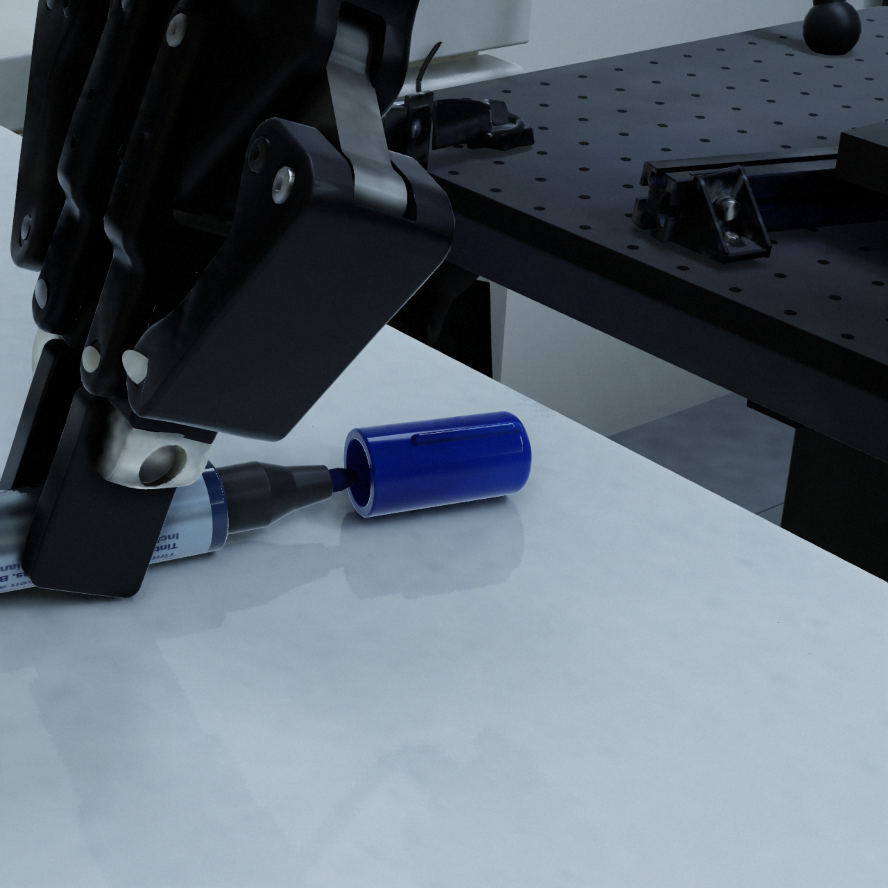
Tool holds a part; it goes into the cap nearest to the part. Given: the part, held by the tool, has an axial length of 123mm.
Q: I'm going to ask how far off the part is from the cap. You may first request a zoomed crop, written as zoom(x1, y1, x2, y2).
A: zoom(210, 370, 390, 550)
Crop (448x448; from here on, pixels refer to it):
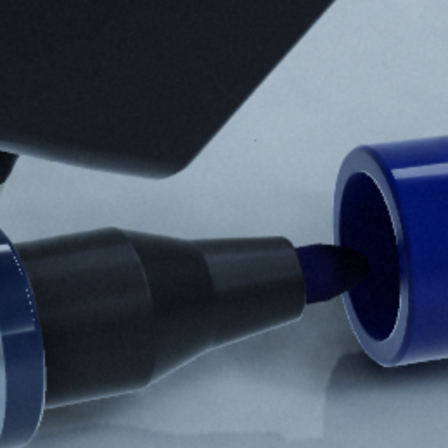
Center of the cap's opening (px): (370, 256)
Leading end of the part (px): (368, 263)
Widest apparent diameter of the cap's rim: 170 px
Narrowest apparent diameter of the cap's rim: 56 px
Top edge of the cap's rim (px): (358, 171)
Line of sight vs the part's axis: 67°
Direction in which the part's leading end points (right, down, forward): [0.89, -0.16, 0.44]
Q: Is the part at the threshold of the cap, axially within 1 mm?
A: Yes
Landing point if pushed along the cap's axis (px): (370, 263)
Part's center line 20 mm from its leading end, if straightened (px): (127, 296)
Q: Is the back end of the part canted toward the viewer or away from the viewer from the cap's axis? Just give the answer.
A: Toward
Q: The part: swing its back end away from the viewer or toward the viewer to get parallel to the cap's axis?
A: Away
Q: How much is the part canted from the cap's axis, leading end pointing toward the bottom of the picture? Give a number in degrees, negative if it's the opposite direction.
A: -2
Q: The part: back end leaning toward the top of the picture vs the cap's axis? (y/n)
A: No
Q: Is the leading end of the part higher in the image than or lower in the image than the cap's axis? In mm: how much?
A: Lower, 0.6 mm
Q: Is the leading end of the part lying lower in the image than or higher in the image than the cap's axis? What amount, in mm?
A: Lower, 0.6 mm
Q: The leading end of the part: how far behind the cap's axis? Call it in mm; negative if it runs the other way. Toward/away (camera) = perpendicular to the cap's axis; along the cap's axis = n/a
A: 0.2
